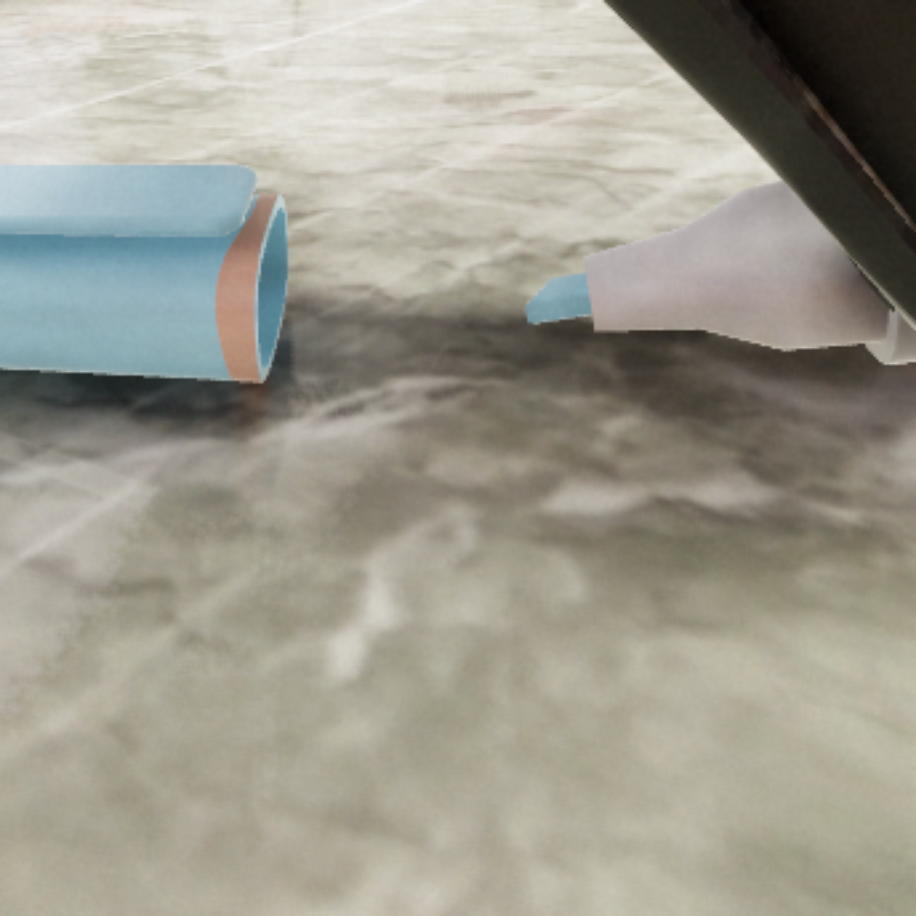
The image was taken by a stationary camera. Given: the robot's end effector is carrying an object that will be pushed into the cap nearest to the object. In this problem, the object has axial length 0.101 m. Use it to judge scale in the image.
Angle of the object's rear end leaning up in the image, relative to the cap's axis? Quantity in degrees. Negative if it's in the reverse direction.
11
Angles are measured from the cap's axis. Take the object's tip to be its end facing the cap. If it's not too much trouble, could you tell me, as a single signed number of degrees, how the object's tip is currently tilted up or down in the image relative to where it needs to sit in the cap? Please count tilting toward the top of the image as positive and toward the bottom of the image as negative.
-11°
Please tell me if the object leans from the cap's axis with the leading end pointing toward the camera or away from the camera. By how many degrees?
11° away
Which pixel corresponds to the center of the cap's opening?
(273, 284)
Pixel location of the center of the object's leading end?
(526, 307)
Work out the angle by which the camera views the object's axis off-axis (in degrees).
86
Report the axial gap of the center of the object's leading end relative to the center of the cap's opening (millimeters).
26
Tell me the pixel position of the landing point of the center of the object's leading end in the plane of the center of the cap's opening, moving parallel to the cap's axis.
(275, 300)
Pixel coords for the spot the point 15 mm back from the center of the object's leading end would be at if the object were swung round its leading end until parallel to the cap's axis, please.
(686, 312)
